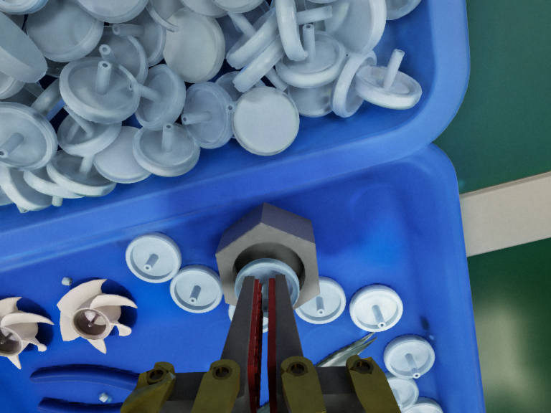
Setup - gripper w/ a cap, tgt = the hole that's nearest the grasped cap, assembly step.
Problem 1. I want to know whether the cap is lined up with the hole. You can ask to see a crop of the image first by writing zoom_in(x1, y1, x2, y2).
zoom_in(210, 220, 340, 350)
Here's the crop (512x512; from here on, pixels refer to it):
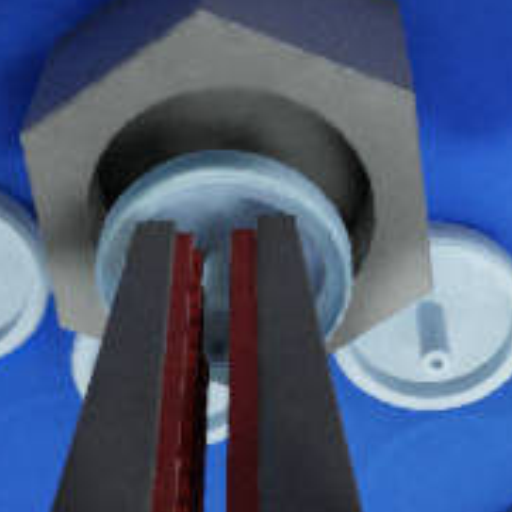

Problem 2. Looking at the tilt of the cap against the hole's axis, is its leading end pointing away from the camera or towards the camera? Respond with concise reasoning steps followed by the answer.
Leading end at (225, 251)
10 mm back along its center line: (221, 300)
If it were straight, that would be at (222, 296)
The difference has a component of 3.5 px away from the camera
At about 6.98 px/mm, that's 3.5 / 6.98 = 0.5 mm
Its tail end leans asin(0.5 / 10) = 3° that way, so its leading end points towards the camera
=> towards

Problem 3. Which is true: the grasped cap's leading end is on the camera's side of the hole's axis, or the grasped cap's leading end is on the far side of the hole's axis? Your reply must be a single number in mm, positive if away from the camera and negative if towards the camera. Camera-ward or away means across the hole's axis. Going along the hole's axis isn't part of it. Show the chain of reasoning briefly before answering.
Leading end at (225, 251), hole at (230, 216)
Gap along the axis ≈ 3.9 mm
Pushed straight in, it lands at (227, 235)
Its miss has a component of 19.1 px away from the camera
Scale that way ≈ 6.66 px/mm
Offset = 19.1 / 6.66 = 2.9 mm
=> 2.9

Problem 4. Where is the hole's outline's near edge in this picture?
(240, 86)

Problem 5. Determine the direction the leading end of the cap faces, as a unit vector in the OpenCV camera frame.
[0.03, -0.40, 0.92]
